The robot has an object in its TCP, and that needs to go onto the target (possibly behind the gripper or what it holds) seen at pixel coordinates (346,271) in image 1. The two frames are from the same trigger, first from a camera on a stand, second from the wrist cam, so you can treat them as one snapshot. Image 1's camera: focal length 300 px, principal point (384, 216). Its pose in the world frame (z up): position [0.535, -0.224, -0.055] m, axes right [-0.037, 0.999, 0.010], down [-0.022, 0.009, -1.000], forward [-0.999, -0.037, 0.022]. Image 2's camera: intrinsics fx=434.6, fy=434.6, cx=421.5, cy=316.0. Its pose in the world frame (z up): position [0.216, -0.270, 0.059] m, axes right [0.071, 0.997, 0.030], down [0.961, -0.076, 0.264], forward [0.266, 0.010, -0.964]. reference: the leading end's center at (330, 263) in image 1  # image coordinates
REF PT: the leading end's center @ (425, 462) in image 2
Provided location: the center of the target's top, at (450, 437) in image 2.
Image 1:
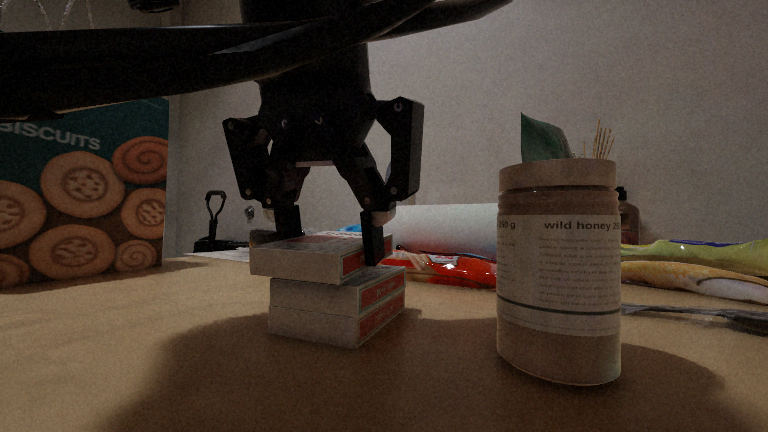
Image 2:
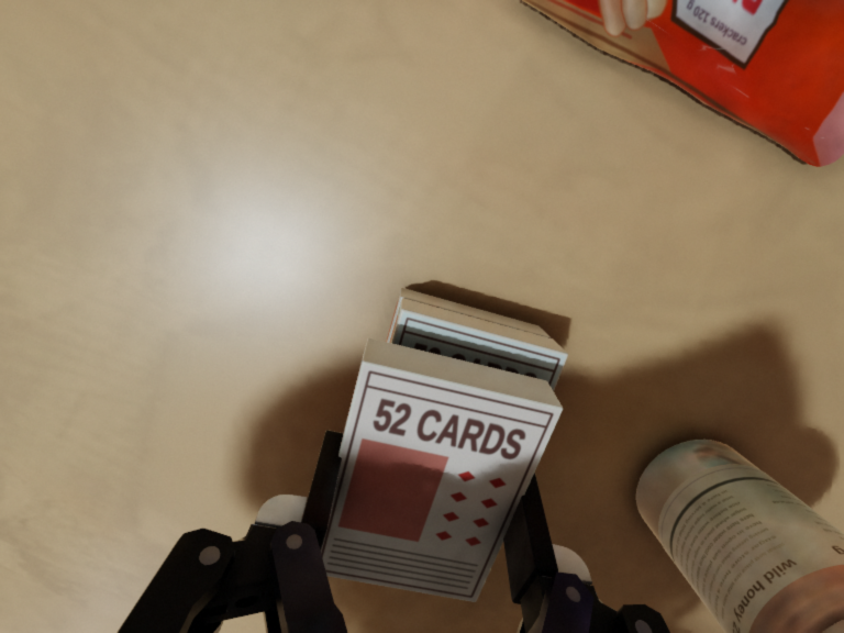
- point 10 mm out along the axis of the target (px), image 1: (346, 258)
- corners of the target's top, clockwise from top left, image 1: (268, 277), (339, 261), (406, 266), (357, 287)
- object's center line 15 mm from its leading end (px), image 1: (330, 243)
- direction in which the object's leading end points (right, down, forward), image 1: [0.01, 1.00, 0.07]
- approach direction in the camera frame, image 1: [-0.01, 1.00, -0.02]
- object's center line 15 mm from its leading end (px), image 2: (426, 490)
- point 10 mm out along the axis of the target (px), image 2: (453, 452)
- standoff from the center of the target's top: 0.6 cm
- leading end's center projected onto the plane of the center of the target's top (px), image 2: (424, 452)
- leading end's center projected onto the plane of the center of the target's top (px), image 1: (330, 272)
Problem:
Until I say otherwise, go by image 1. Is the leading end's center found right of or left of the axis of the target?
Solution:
left
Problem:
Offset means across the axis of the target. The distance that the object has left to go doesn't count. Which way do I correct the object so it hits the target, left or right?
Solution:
right
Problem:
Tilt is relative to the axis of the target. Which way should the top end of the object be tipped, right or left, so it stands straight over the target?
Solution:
It should be tipped right.
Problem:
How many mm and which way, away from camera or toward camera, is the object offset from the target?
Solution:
4 mm toward the camera.
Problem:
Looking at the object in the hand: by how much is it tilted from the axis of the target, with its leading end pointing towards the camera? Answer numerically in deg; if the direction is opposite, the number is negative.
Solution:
-5
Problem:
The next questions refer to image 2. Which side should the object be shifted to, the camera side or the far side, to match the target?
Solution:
The camera side, 5 mm.
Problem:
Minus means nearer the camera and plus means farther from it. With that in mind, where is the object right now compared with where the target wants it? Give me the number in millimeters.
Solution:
+5 mm
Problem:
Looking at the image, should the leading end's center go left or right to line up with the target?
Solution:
right
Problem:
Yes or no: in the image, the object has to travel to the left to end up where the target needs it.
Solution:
No
